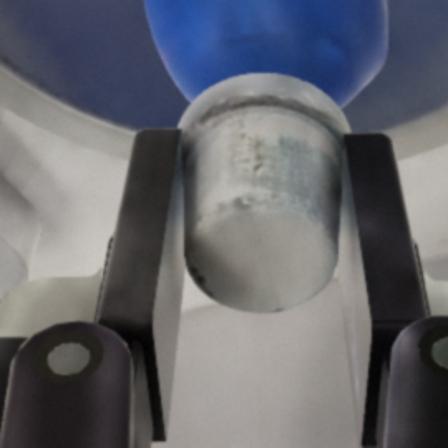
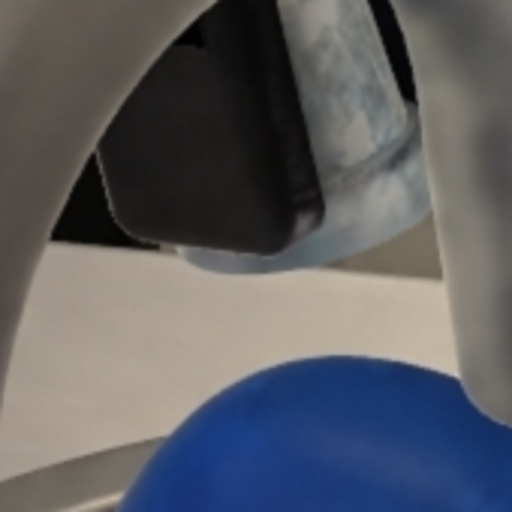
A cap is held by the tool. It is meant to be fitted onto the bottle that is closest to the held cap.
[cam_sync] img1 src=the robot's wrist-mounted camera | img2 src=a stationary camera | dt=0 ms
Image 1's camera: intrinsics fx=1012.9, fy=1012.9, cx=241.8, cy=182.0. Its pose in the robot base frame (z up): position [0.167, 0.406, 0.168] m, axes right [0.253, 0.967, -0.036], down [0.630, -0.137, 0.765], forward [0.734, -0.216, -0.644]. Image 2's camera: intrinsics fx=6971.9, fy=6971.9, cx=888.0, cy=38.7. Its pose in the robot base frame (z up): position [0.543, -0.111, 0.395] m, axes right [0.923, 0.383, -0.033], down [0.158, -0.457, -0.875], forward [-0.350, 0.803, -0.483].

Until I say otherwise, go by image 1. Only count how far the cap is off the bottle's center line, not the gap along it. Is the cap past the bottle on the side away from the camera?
No
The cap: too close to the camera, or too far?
Too close
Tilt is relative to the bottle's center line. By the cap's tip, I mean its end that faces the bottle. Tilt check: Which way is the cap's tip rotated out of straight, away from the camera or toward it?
The tip is rotated 12.9° away from the camera.
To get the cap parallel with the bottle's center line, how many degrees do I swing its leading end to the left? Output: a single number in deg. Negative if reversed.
-0.1
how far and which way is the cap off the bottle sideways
0.8 mm right
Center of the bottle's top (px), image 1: (260, 77)
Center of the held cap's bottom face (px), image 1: (263, 148)
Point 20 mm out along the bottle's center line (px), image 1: (257, 174)
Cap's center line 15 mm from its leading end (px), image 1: (261, 213)
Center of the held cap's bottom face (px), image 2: (311, 218)
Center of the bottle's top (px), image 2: (342, 390)
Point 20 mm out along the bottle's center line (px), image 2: (326, 205)
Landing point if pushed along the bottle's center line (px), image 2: (325, 377)
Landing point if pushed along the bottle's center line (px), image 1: (266, 64)
